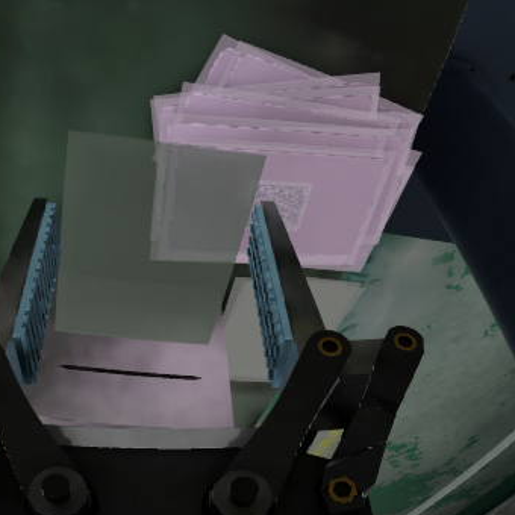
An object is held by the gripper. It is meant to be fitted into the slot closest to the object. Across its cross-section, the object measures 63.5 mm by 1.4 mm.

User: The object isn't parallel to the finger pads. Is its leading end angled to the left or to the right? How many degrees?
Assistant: left, 8°
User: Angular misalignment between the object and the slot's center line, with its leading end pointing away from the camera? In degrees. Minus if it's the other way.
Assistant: -4
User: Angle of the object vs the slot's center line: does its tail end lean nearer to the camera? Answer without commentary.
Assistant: no
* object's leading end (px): x=132, y=338
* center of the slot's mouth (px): x=131, y=373
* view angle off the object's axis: 42°
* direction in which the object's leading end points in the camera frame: [-0.15, 0.84, 0.52]
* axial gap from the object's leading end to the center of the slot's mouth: 0.025 m
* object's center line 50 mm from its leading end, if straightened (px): x=149, y=252
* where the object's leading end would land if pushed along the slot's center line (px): x=125, y=372
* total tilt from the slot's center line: 4°
